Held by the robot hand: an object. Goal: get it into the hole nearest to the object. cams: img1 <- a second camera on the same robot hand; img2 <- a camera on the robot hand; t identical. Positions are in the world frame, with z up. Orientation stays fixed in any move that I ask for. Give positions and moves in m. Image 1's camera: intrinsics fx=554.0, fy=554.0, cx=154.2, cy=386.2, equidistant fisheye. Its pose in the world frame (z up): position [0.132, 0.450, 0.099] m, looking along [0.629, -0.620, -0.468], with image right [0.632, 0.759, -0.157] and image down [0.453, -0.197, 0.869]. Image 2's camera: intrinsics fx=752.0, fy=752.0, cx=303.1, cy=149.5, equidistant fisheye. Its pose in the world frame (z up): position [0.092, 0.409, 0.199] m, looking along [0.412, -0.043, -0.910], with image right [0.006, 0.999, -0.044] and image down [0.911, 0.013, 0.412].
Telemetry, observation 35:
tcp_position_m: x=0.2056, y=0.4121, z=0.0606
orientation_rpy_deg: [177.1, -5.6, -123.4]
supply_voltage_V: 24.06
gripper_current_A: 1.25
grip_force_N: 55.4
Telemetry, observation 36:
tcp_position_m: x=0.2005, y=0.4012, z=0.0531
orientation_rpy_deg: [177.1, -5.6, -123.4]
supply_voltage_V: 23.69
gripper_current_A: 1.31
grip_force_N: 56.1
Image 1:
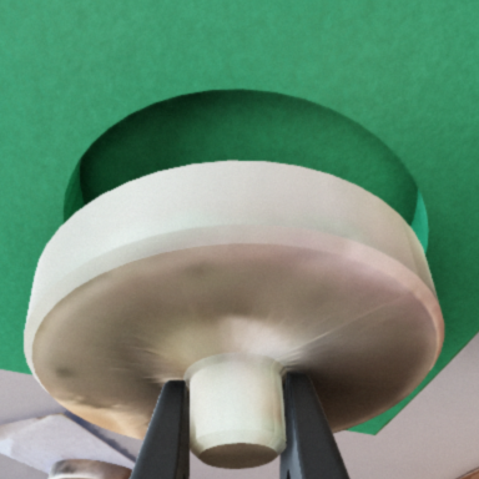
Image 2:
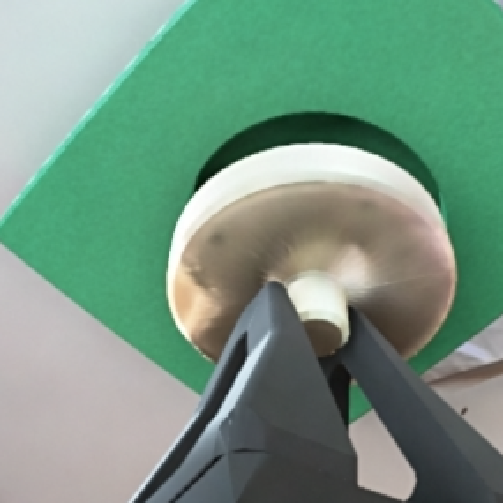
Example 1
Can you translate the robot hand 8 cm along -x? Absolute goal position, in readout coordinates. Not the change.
x=0.1205, y=0.4012, z=0.0531

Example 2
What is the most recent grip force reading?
56.1 N

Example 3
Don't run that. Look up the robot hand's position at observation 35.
x=0.2056, y=0.4121, z=0.0606

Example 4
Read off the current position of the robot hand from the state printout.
x=0.2005, y=0.4012, z=0.0531
